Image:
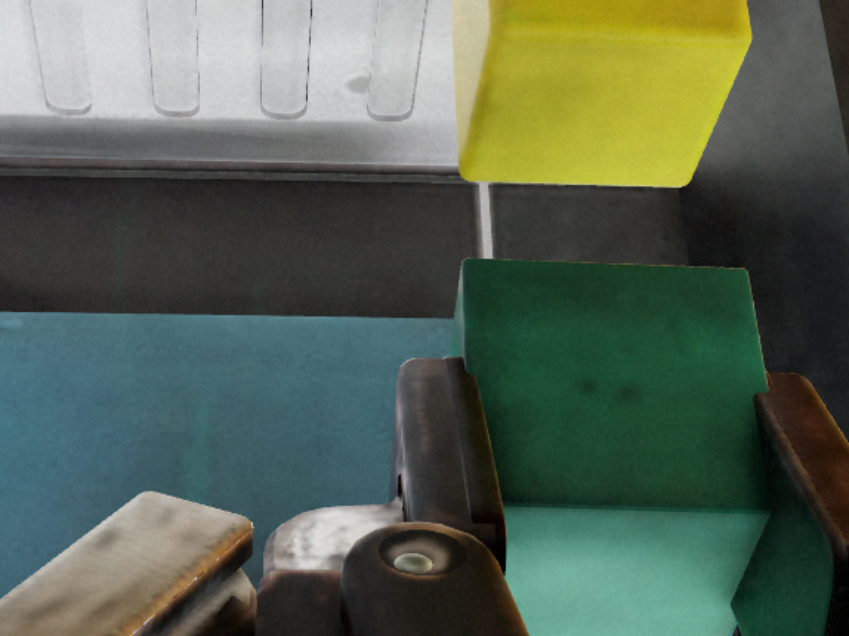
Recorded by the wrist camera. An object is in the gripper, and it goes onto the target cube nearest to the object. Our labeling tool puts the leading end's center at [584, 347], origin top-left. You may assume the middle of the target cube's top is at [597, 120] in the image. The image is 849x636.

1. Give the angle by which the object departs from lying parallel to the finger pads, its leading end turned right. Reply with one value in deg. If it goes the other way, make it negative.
-0.2
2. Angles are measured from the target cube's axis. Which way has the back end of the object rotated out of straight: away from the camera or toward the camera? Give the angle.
Toward the camera, 9.6°
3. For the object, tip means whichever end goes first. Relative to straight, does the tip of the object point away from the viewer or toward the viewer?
away
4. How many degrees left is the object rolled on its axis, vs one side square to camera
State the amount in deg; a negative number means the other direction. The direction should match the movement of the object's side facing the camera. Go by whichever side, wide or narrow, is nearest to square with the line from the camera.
-11.7
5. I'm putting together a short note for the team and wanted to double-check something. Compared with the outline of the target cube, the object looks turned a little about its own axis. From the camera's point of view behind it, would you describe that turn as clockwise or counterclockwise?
Counterclockwise
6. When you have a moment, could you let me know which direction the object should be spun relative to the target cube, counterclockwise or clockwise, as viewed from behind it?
Clockwise
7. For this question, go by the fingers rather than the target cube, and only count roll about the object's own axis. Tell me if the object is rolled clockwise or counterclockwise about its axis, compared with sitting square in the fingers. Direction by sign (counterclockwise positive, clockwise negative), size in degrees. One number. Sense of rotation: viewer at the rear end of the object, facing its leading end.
0.1
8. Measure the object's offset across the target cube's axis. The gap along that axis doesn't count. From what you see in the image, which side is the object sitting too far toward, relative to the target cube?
The left
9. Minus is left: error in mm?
-4.0 mm
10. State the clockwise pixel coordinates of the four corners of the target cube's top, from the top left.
[492, 36], [755, 44], [689, 192], [458, 186]
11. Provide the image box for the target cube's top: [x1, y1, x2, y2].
[458, 36, 755, 192]
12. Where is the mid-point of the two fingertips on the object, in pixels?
[598, 439]
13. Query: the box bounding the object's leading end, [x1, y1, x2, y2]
[438, 254, 748, 429]
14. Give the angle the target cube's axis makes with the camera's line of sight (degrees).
54.9
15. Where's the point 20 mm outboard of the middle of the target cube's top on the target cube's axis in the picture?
[613, 268]
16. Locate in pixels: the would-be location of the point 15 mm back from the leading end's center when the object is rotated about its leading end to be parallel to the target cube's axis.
[596, 475]
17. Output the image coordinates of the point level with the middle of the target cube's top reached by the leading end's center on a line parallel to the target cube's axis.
[563, 124]
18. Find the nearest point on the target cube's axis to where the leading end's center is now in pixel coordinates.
[621, 343]
